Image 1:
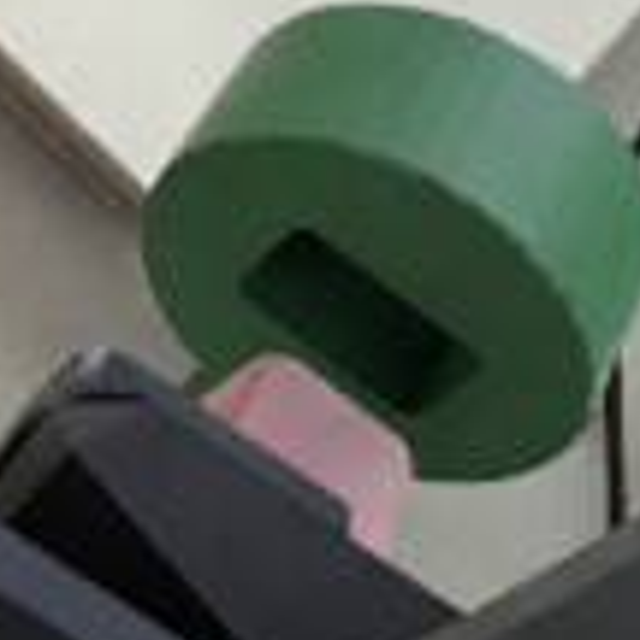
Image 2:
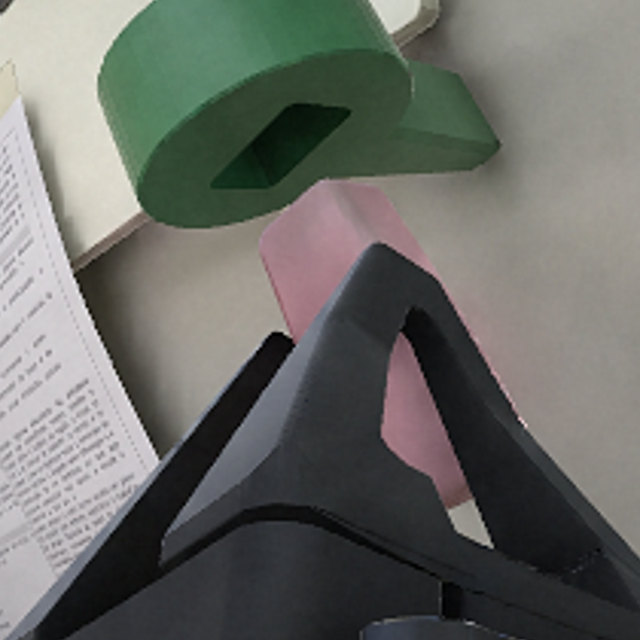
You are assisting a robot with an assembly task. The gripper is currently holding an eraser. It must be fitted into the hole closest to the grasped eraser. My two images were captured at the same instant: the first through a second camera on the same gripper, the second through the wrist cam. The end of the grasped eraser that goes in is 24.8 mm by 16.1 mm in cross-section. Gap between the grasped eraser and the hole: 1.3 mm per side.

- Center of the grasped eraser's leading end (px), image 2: [313, 207]
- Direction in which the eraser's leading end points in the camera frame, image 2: [-0.46, -0.78, 0.42]
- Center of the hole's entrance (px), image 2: [280, 148]
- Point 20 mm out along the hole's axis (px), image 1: [286, 453]

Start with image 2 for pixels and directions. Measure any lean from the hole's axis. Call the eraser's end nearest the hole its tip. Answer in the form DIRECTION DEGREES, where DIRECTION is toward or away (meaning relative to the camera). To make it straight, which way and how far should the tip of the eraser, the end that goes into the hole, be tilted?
toward 5

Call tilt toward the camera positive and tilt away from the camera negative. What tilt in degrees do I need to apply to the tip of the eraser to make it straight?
+5°
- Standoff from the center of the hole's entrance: 13.8 mm
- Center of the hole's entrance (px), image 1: [358, 326]

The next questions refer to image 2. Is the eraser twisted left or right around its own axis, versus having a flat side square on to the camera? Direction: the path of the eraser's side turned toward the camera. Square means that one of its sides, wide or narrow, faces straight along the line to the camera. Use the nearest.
Left

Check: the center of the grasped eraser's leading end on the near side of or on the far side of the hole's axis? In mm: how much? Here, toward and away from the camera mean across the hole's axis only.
0.0 mm

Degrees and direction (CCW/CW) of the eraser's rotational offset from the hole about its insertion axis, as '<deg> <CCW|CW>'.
3 CW

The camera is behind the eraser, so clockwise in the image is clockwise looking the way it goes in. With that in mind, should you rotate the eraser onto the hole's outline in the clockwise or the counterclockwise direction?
Rotate it in the counterclockwise direction.
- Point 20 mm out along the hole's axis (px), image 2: [324, 236]
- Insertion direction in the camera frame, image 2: [-0.46, -0.81, 0.35]
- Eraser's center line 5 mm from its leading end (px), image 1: [296, 449]
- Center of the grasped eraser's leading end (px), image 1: [311, 416]
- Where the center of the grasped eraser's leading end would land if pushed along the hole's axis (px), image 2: [283, 147]
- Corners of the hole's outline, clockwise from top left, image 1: [230, 288], [301, 221], [491, 365], [410, 420]
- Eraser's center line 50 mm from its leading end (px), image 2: [438, 444]
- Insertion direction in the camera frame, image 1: [0.38, -0.73, 0.57]
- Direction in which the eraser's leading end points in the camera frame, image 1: [0.30, -0.74, 0.60]
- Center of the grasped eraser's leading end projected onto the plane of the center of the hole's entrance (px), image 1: [360, 329]

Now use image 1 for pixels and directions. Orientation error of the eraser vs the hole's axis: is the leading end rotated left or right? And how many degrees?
Left, 4 degrees
